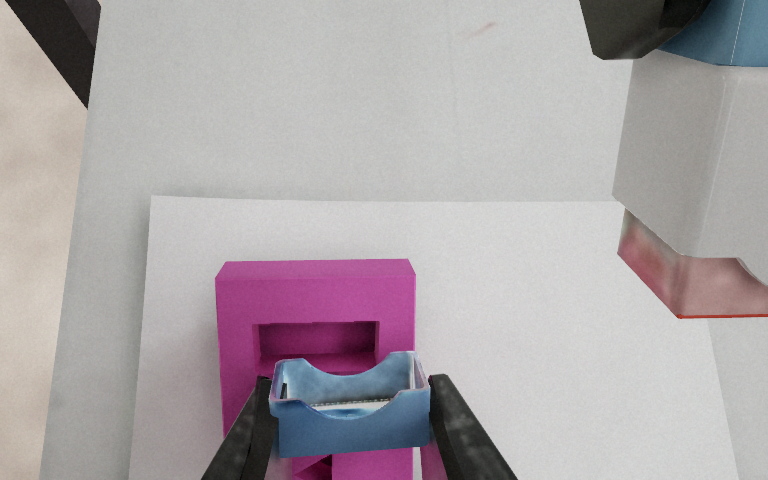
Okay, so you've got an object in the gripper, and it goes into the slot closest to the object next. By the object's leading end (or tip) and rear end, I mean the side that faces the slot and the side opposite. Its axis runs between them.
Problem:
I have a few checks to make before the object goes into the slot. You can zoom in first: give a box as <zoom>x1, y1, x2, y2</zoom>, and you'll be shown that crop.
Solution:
<zoom>180, 110, 550, 480</zoom>
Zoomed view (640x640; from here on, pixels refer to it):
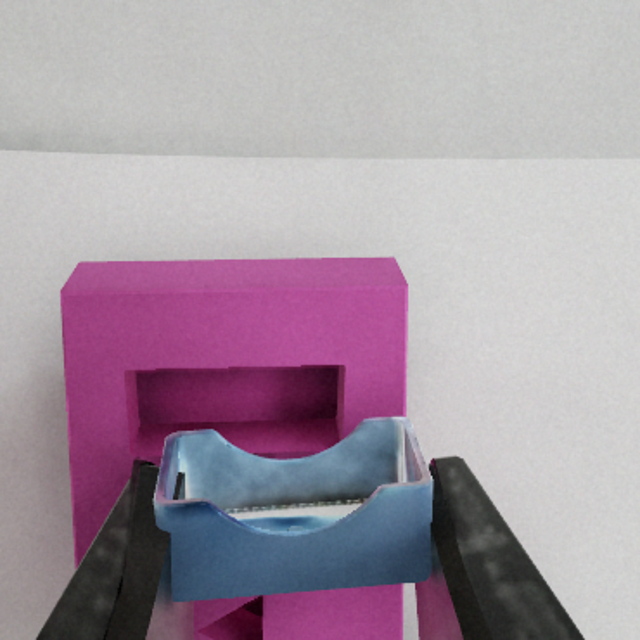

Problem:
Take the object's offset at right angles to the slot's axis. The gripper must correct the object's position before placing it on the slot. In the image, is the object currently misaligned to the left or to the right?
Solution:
To the right

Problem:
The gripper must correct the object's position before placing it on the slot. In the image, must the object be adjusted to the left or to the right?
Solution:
To the left

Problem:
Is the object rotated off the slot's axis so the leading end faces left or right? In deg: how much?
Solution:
0.4 degrees left

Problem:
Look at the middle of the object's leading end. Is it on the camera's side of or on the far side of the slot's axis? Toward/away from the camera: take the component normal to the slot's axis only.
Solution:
camera's side

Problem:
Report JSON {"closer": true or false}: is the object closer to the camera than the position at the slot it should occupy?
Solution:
{"closer": true}

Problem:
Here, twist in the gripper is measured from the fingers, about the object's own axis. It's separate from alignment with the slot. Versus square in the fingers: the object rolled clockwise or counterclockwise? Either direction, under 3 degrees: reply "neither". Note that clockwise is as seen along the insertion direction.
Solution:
neither

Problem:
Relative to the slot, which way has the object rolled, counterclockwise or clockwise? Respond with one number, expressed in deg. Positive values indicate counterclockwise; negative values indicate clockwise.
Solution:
+2.4

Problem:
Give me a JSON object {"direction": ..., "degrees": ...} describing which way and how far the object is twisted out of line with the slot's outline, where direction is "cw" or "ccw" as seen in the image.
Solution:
{"direction": "ccw", "degrees": 2.4}

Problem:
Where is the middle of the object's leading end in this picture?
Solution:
(291, 467)

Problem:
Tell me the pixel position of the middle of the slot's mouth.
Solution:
(236, 410)

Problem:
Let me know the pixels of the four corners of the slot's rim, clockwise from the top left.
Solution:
(124, 370), (345, 364), (345, 450), (127, 456)

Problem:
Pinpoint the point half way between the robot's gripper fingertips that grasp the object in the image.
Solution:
(293, 456)

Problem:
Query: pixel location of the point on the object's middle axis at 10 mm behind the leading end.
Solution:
(295, 515)

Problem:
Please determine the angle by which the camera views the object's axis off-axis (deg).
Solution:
24.3

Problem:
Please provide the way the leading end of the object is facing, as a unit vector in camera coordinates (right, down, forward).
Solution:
[-0.09, -0.21, 0.97]

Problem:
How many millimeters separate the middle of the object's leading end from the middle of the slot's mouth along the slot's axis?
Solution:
16.9 mm

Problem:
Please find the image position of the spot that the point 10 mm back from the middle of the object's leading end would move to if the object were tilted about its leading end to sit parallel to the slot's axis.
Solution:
(294, 516)

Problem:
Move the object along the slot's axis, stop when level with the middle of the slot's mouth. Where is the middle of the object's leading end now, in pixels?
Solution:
(287, 403)
